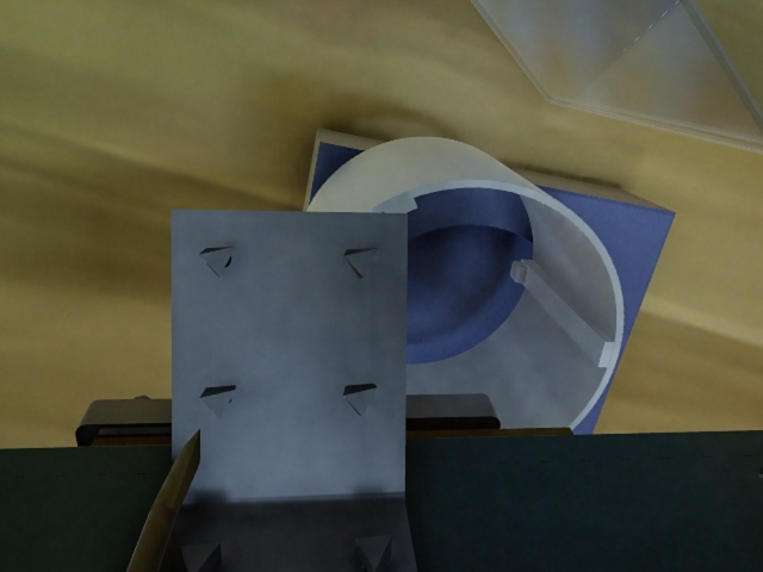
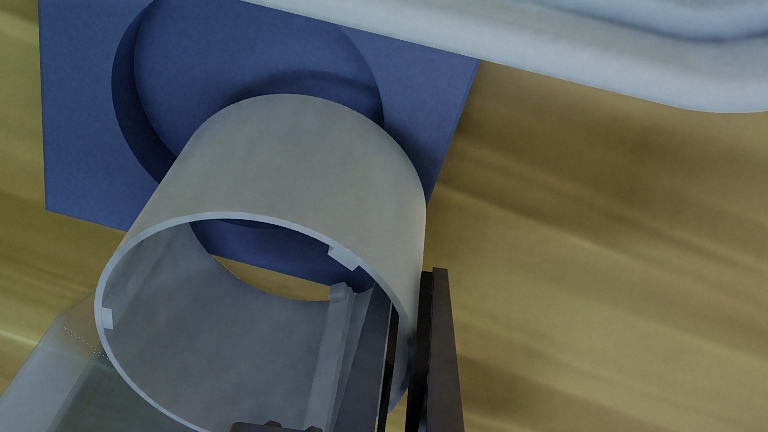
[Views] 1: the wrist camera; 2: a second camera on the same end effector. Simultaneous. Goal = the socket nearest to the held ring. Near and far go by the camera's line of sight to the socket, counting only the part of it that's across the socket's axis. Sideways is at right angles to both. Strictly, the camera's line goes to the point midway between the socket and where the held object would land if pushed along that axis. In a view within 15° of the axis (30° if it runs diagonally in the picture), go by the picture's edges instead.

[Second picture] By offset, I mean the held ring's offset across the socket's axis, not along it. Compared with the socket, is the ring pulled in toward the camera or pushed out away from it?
Pushed out
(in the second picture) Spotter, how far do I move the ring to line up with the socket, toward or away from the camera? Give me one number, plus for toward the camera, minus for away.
+22.2 mm
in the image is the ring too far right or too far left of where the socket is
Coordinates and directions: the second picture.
too far right
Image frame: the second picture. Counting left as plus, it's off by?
-26.7 mm
